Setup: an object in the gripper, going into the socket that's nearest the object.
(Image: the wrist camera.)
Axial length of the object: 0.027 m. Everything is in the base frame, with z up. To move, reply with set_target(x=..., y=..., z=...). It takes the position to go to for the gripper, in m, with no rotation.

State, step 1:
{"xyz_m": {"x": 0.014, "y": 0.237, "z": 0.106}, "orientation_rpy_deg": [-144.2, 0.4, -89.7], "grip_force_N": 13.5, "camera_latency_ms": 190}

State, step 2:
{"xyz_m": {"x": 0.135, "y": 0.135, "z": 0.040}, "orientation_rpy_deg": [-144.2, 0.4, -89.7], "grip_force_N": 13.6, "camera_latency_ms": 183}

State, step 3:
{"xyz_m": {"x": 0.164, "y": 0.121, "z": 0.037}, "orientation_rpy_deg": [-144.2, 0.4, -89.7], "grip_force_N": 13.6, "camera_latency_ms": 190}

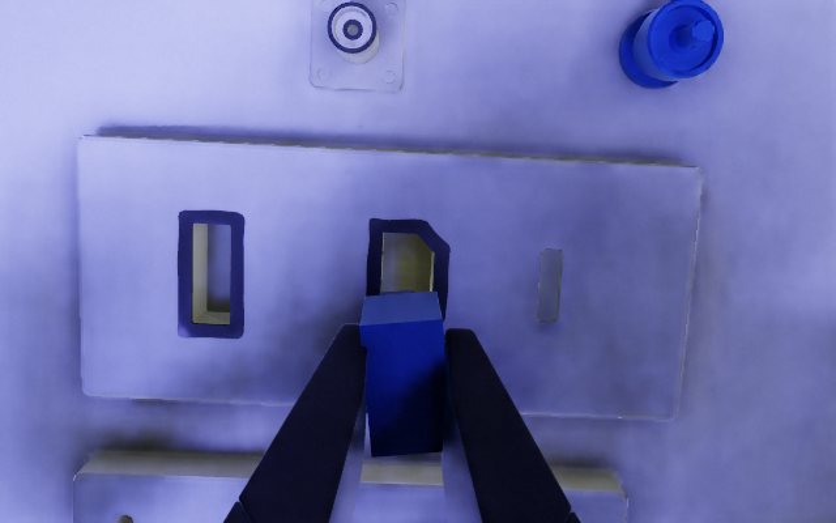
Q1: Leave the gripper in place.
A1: set_target(x=0.164, y=0.121, z=0.037)
